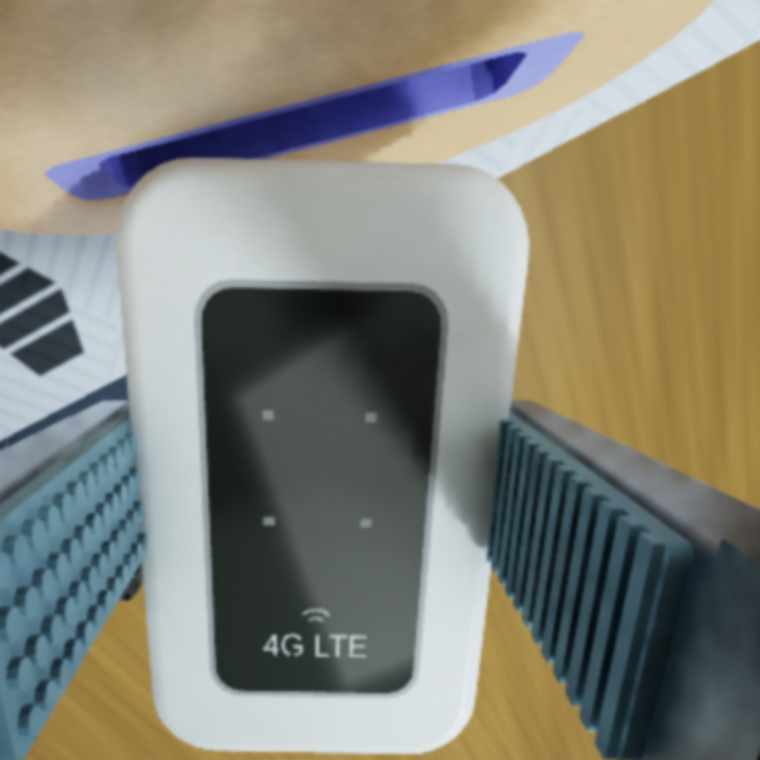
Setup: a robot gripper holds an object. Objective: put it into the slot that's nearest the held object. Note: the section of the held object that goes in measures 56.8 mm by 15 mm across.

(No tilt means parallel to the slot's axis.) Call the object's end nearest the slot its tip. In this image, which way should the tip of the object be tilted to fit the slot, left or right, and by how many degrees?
Left, 14 degrees
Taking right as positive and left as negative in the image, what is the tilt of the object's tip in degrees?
14°
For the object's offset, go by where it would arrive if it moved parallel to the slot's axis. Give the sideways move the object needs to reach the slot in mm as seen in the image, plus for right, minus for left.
-1.0 mm
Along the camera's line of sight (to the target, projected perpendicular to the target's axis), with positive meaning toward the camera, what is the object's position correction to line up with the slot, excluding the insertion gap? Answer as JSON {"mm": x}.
{"mm": -5.7}
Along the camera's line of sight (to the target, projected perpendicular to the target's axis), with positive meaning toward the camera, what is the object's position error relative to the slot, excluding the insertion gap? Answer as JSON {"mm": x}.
{"mm": 5.7}
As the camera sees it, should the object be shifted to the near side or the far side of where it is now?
the far side
